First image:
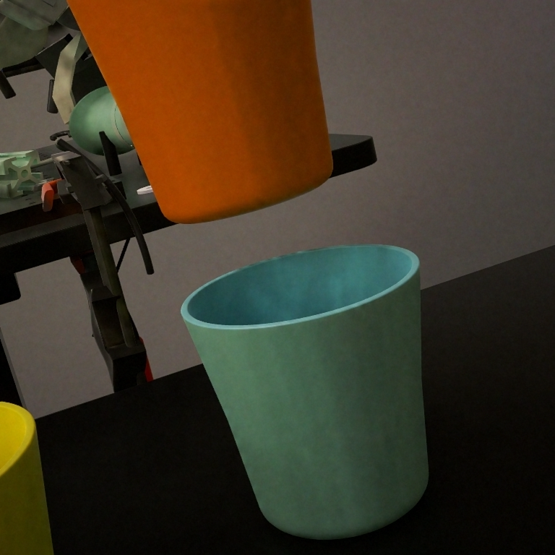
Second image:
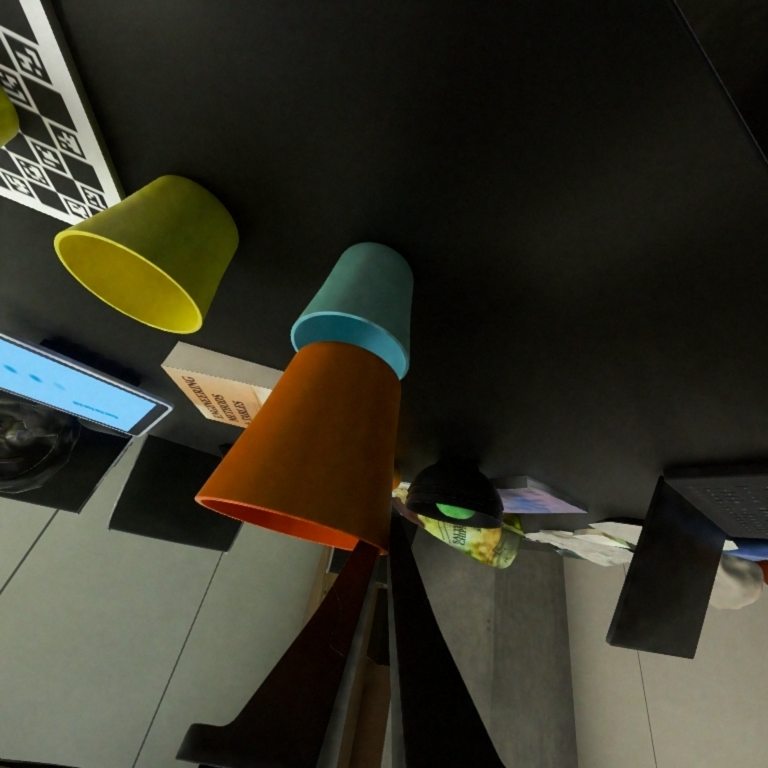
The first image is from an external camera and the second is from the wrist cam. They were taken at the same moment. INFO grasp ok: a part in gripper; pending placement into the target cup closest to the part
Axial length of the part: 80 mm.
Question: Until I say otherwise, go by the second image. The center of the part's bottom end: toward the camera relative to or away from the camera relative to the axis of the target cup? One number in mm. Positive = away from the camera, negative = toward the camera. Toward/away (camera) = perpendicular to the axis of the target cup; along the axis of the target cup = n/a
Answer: -22

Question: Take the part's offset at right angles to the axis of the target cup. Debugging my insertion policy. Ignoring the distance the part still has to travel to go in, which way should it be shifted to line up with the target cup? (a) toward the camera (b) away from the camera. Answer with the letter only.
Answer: b

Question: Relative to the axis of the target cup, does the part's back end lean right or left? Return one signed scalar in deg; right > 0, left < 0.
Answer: -1

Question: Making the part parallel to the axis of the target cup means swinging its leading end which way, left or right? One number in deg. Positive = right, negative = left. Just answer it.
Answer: -1

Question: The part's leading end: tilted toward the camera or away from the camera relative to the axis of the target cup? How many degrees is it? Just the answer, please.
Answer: away, 3°

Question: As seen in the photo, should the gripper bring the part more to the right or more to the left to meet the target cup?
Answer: It should bring it more to the left.
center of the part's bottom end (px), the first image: [251, 200]
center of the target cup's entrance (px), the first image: [298, 281]
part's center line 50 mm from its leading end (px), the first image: [209, 54]
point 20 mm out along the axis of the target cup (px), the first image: [285, 222]
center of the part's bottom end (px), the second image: [349, 373]
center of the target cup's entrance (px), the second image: [349, 355]
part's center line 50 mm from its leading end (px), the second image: [319, 459]
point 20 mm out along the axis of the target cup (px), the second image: [341, 381]
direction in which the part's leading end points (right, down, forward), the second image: [0.22, -0.81, 0.54]
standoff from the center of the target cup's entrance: 26 mm
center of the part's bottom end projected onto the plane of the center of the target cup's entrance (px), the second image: [360, 337]
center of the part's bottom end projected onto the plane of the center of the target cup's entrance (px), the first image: [267, 272]

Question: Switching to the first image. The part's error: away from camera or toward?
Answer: Away from the camera.
